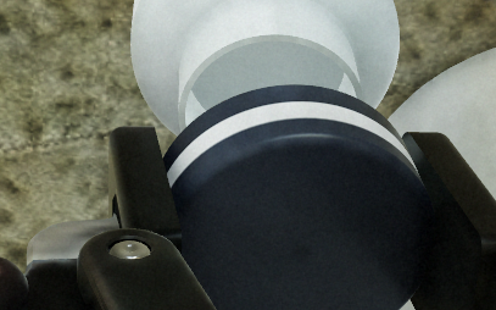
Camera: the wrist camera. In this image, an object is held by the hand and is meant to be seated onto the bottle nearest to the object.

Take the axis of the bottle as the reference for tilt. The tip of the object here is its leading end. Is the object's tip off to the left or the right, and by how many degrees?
The left, 5°
